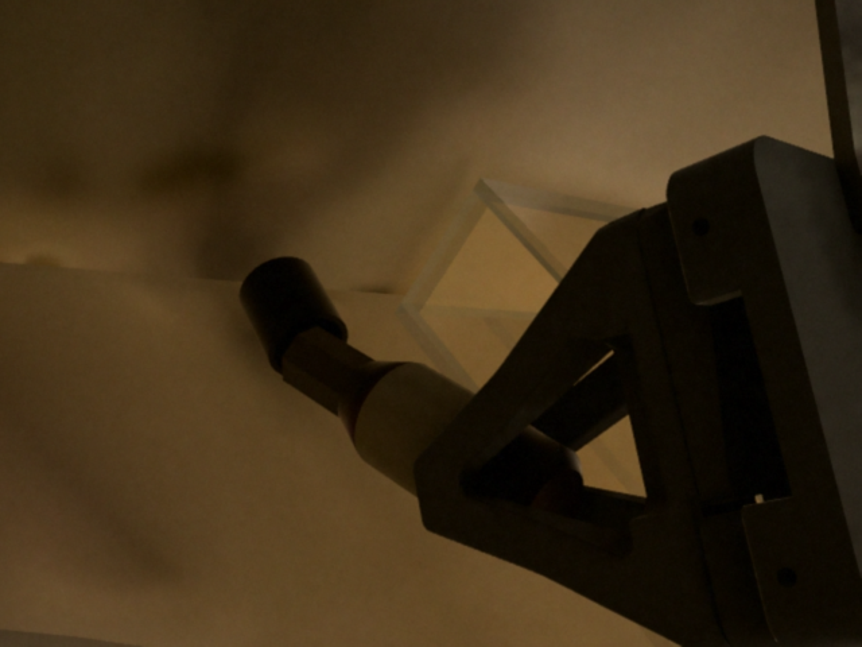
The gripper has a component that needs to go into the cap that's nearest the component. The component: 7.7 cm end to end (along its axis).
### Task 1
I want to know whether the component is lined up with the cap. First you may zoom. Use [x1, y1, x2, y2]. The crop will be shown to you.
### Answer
[210, 270, 510, 570]
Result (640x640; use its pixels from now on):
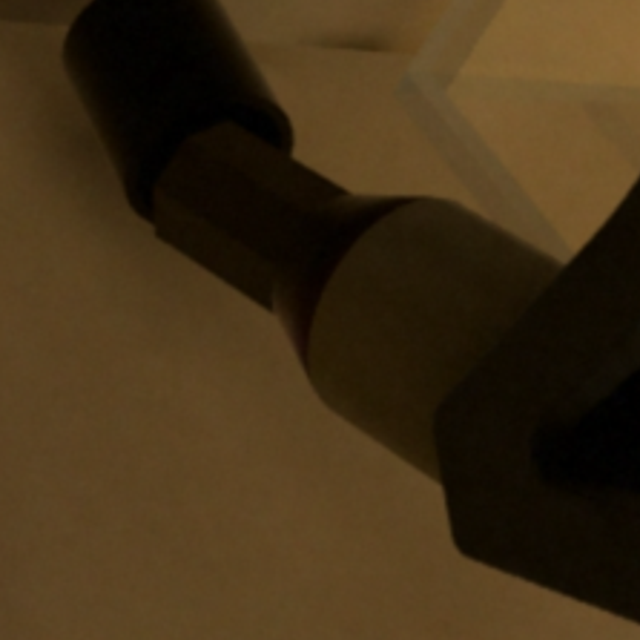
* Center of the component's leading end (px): (208, 188)
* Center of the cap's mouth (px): (210, 162)
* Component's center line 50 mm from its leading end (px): (522, 386)
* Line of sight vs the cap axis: 47.6°
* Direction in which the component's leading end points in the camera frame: [-0.70, -0.38, 0.61]
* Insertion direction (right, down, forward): [-0.42, -0.64, 0.64]
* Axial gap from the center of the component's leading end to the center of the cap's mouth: 7.5 mm
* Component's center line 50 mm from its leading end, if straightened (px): (385, 519)
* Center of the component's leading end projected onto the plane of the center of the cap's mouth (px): (185, 145)
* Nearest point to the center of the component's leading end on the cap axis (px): (233, 205)
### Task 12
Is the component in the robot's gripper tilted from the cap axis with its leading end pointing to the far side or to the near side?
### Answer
Far side
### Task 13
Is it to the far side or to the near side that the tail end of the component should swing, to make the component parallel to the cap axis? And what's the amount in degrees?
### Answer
Far side, 4.3°
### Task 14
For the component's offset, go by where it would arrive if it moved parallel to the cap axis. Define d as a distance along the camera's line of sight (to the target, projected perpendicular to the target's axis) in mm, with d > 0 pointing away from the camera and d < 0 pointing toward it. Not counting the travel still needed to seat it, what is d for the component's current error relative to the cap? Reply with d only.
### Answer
-4.6
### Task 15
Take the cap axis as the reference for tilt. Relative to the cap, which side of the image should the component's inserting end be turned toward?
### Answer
Right
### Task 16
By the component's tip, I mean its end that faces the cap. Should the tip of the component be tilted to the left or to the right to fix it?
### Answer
The tip should be tilted to the right.
